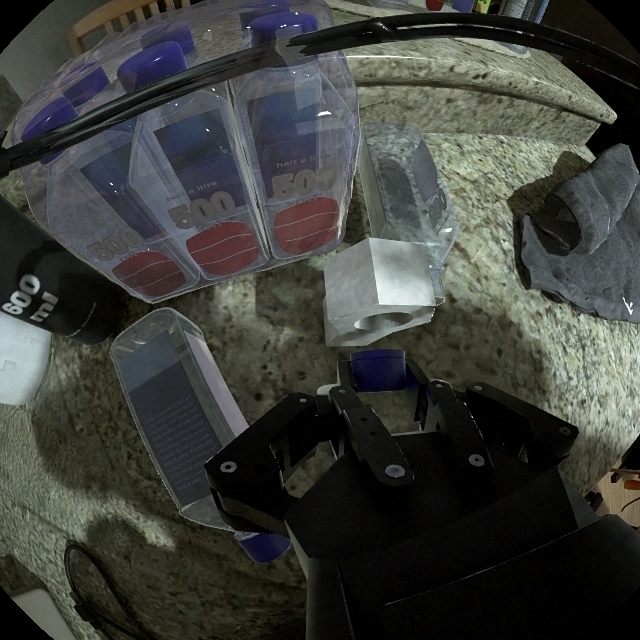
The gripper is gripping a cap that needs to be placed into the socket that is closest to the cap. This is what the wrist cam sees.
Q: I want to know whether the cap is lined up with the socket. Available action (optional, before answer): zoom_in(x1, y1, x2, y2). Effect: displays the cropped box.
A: zoom_in(320, 260, 460, 400)
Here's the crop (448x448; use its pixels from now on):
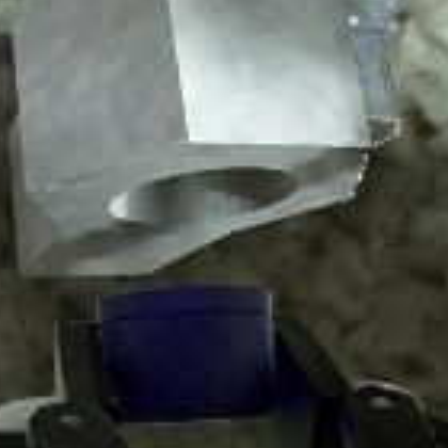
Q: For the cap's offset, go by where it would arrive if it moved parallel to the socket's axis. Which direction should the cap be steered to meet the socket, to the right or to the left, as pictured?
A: It should be steered to the right.
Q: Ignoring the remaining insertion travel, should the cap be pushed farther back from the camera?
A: No.
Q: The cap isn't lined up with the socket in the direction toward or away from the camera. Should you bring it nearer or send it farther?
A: Nearer
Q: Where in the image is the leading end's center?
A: (183, 300)
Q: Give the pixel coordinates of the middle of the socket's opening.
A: (205, 197)
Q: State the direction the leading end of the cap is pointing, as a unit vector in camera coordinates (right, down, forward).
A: [-0.02, -0.96, 0.26]
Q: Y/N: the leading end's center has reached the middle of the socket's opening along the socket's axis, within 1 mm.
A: no
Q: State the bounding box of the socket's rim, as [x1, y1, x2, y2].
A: [109, 167, 300, 223]
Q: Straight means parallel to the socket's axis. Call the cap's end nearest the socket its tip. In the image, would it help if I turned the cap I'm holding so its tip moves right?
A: No
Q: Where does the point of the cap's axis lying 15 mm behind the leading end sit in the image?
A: (187, 383)
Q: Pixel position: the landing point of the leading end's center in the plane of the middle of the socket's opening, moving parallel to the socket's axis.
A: (173, 216)
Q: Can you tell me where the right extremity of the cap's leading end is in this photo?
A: (270, 294)
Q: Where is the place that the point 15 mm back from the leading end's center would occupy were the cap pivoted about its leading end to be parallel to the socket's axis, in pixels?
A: (192, 383)
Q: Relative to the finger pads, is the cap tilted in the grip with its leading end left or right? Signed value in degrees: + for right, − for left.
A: 0
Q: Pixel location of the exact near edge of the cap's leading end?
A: (180, 287)
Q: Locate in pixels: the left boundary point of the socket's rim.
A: (109, 210)
